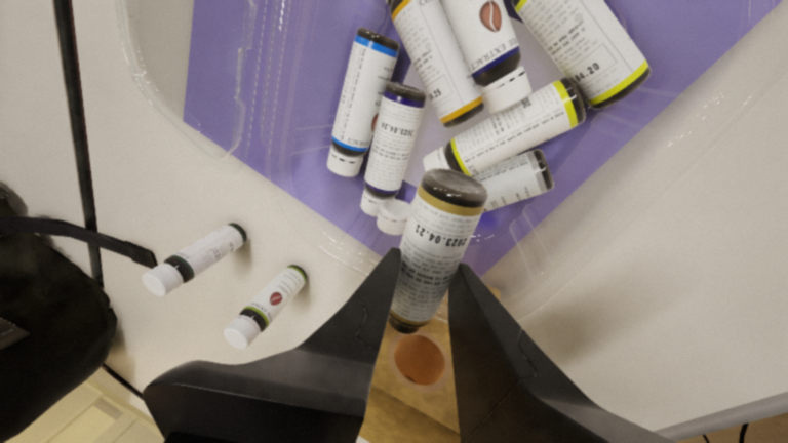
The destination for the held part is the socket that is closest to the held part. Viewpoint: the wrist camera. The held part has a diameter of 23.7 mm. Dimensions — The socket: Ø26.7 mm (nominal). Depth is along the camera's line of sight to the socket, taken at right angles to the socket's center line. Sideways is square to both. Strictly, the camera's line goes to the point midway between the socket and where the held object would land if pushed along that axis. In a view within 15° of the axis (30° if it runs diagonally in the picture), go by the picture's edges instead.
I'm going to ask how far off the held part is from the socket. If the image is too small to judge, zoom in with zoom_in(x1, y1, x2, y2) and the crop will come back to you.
zoom_in(150, 83, 510, 443)
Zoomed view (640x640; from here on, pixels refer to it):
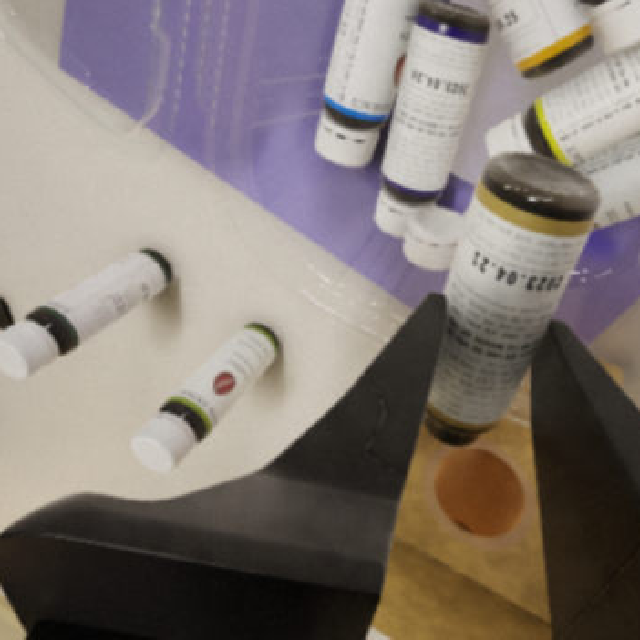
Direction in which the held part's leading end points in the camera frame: [-0.23, 0.84, 0.50]
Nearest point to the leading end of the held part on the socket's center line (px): (505, 431)
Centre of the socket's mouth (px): (479, 488)
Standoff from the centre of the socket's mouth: 25.4 mm
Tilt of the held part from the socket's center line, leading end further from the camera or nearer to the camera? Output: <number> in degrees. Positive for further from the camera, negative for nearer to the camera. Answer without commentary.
-1
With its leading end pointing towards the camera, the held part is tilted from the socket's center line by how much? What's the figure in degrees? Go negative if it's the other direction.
1
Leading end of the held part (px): (452, 419)
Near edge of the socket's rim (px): (464, 530)
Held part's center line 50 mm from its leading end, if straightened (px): (510, 261)
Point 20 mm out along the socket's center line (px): (499, 444)
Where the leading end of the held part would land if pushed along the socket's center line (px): (431, 477)
